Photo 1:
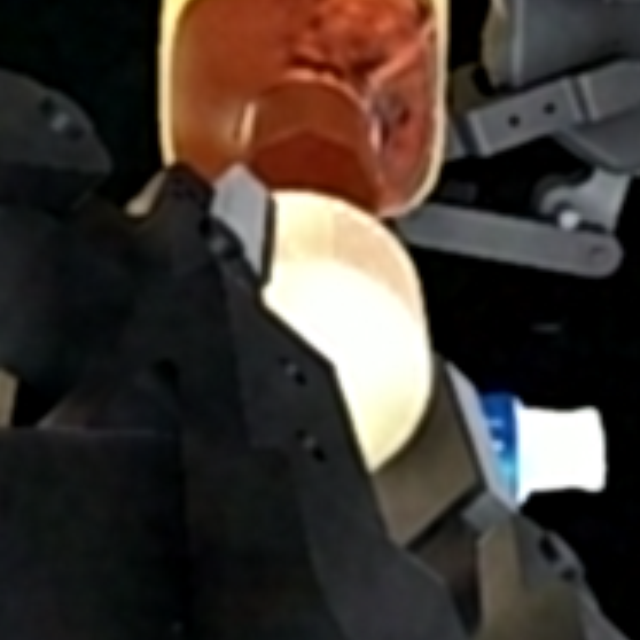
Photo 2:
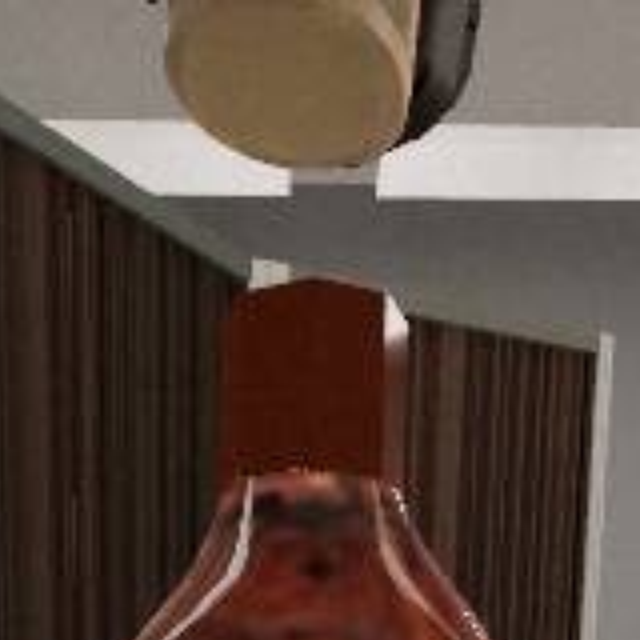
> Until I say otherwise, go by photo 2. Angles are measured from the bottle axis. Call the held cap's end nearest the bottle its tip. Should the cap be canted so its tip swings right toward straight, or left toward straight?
Right

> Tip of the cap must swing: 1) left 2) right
2

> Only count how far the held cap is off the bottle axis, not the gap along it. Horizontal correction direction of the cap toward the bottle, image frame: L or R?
R

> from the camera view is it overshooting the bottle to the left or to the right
to the left

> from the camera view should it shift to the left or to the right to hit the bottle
to the right
